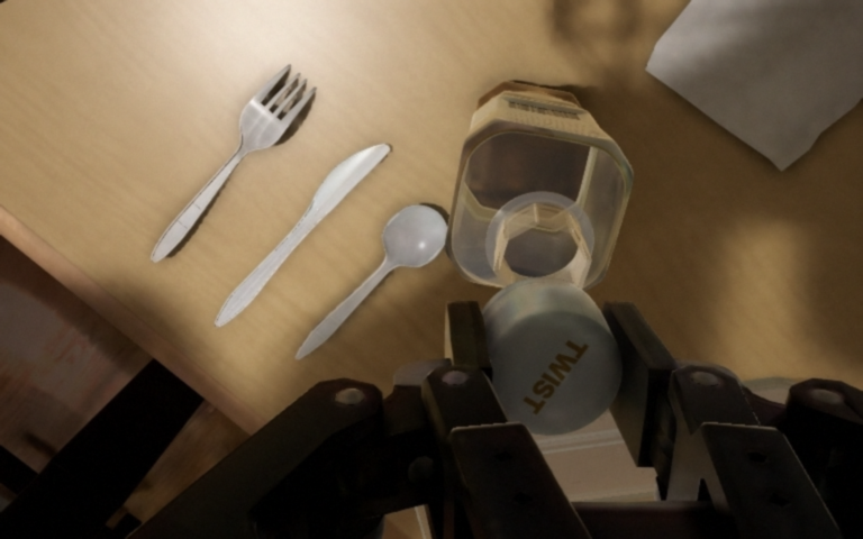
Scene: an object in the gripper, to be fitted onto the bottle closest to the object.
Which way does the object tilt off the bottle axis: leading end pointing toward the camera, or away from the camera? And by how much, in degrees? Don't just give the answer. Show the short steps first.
Leading end at (538, 339)
20 mm back along its center line: (551, 373)
If it were straight, that would be at (541, 379)
The difference has a component of 5.0 px toward the camera
At about 4.15 px/mm, that's 5.0 / 4.15 = 1.2 mm
Its tail end leans asin(1.2 / 20) = 3° that way, so its leading end points away from the camera
=> Away, 3°

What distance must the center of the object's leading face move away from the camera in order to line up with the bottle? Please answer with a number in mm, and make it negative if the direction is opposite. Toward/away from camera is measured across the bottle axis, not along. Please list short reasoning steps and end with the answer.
Leading end at (538, 339), bottle at (542, 266)
Gap along the axis ≈ 27.8 mm
Pushed straight on, it lands at (534, 296)
Its miss has a component of 28.5 px away from the camera
Scale that way ≈ 3.38 px/mm
Offset = 28.5 / 3.38 = 8.4 mm
=> -8.4
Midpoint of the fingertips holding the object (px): (535, 340)
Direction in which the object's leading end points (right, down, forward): [0.00, -0.27, 0.96]
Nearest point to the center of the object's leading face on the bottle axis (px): (547, 305)
